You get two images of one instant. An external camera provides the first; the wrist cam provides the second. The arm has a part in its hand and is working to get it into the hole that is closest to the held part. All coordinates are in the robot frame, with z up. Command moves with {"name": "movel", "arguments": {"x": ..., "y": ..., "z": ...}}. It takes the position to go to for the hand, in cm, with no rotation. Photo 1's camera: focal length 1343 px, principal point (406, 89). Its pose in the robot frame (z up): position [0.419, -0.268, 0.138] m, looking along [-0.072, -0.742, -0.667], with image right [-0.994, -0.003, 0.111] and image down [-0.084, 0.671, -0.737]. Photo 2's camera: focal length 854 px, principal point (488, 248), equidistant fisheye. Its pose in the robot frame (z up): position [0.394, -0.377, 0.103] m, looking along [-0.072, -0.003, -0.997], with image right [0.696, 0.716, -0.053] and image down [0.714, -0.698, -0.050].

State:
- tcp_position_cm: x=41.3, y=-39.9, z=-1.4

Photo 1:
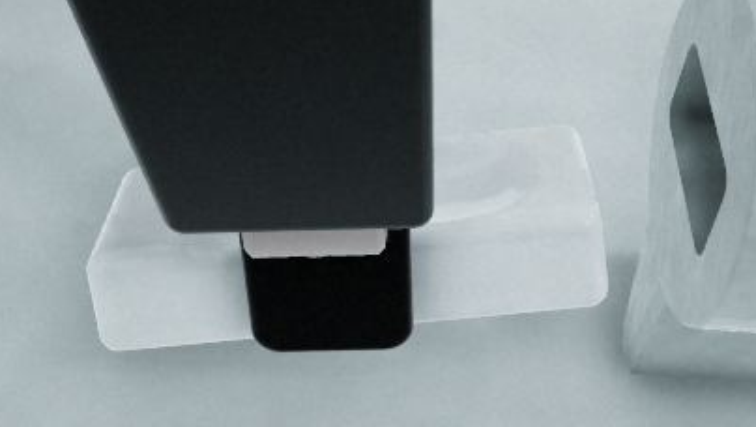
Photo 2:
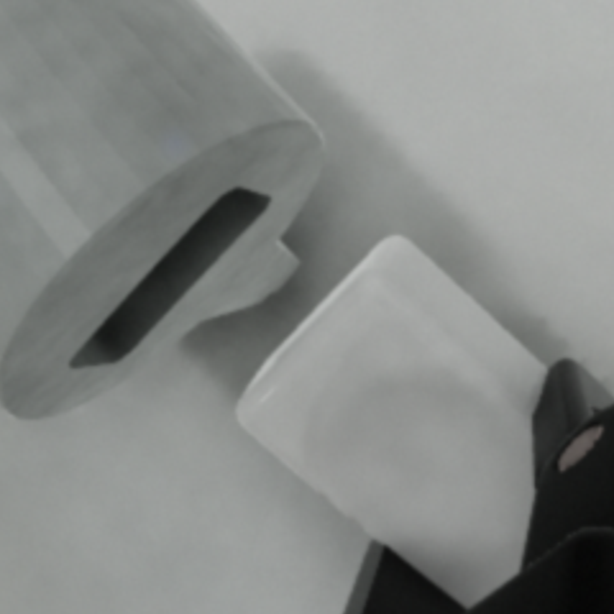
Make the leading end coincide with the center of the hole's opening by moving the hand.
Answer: {"name": "movel", "arguments": {"x": 39.9, "y": -40.7, "z": -0.8}}
